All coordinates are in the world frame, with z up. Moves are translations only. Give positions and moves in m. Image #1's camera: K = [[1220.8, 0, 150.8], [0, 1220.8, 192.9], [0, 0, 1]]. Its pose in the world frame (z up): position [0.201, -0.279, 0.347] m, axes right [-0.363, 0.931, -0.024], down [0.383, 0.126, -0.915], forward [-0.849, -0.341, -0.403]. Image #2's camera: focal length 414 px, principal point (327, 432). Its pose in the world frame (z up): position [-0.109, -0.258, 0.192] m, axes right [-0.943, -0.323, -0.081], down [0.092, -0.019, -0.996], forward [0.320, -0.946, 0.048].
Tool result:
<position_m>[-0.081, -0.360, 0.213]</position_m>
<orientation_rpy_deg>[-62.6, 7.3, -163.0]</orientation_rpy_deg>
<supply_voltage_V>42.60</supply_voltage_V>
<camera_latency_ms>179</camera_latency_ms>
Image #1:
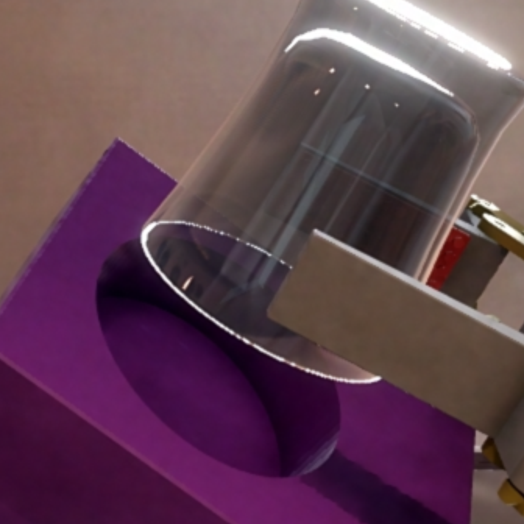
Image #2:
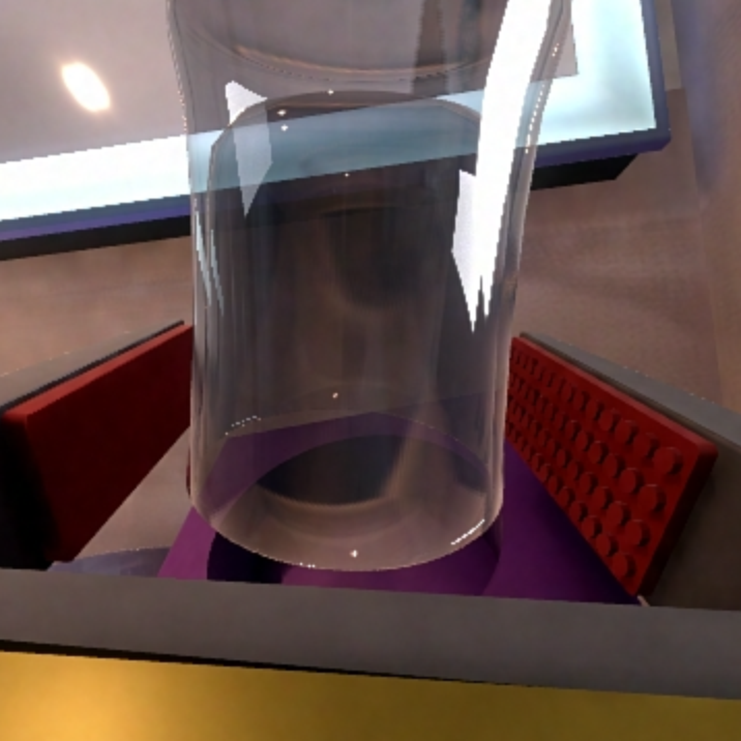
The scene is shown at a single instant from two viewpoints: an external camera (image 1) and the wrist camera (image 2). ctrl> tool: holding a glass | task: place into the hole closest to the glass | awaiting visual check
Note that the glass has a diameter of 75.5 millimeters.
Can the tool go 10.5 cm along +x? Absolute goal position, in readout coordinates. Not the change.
[0.024, -0.360, 0.213]

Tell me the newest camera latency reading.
179 ms
